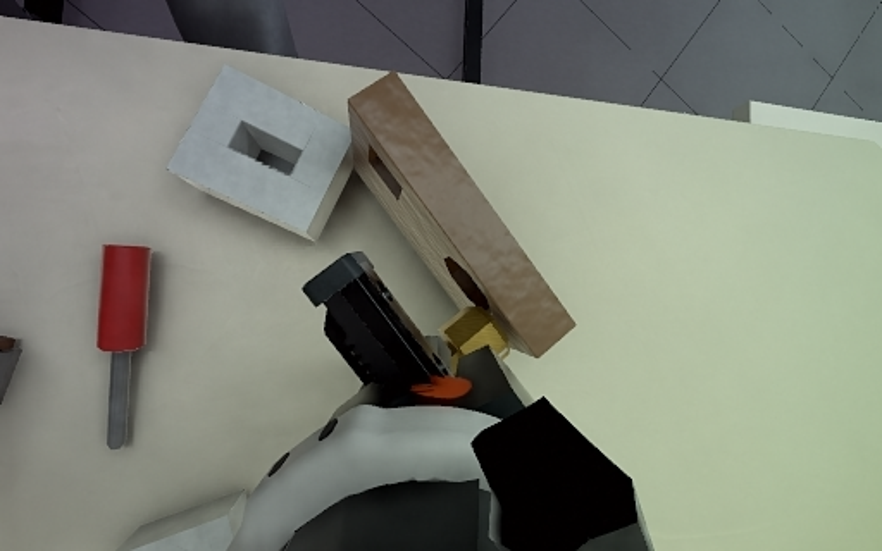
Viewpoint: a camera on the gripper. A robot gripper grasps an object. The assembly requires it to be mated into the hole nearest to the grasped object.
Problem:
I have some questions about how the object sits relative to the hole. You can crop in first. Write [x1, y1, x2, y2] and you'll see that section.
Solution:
[370, 210, 580, 420]
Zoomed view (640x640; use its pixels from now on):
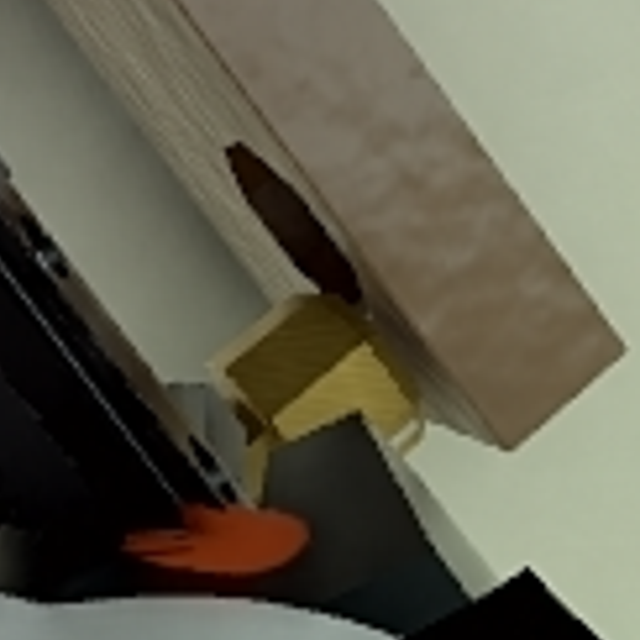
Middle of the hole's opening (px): (294, 230)
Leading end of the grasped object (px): (371, 352)
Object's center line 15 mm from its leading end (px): (292, 417)
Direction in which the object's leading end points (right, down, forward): [0.78, -0.60, 0.21]
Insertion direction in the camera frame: [0.78, -0.60, 0.18]
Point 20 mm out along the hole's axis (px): (187, 314)
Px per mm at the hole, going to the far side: 1.5
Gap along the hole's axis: 2.2 mm
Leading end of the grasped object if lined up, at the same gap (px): (282, 240)
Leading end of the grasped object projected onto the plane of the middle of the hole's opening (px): (382, 342)
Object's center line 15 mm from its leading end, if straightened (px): (292, 417)

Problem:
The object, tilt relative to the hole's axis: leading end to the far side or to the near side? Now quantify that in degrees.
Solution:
2 degrees to the far side
